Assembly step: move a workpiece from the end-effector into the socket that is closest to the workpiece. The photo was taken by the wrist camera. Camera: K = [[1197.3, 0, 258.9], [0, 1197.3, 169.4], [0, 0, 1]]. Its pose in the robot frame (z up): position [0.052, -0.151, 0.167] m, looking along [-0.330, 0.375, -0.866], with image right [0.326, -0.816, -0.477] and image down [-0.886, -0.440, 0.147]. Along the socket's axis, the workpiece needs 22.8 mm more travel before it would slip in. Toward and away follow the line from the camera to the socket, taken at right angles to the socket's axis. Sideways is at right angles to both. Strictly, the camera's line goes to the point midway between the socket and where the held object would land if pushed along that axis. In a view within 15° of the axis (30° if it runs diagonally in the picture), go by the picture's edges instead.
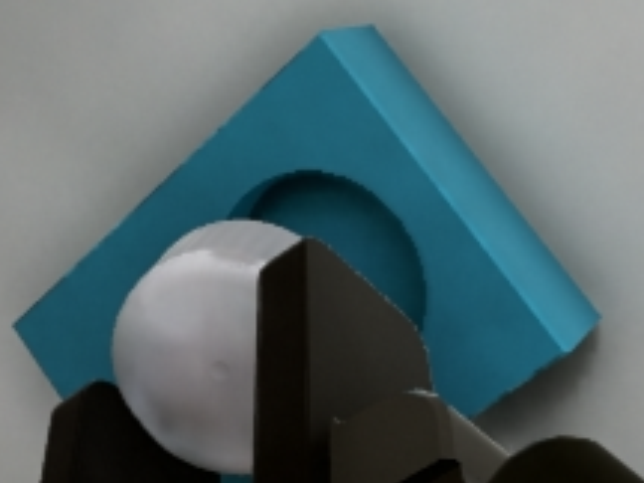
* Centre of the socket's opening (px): (314, 286)
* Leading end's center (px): (250, 327)
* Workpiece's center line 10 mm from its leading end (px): (225, 362)
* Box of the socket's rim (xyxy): [213, 171, 425, 401]
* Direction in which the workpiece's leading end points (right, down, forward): [0.28, -0.28, 0.92]
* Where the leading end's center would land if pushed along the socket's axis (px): (329, 285)
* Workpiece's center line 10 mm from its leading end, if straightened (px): (209, 350)
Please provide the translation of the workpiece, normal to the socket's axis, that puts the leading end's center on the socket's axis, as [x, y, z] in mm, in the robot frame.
[-1.4, 2.0, 0.0]
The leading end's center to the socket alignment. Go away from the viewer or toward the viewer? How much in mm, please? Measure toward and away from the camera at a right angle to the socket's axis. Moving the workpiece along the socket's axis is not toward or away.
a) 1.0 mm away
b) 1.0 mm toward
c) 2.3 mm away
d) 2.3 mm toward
c
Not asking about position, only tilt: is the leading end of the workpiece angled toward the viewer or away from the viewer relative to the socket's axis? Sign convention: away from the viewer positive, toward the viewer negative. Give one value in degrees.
+6
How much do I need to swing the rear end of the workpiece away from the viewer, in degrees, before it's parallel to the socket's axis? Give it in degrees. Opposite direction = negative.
+6
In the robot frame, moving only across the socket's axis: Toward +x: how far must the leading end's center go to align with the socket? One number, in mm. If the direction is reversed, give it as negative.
-1.4
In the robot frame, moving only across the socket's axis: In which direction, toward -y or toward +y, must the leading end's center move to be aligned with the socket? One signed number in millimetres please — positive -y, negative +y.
-2.0
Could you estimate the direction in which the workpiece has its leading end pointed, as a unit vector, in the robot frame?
[0.04, 0.24, -0.97]
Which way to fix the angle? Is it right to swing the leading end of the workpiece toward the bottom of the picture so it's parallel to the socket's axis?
Yes
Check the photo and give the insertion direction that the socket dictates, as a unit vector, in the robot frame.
[0.00, 0.00, -1.00]
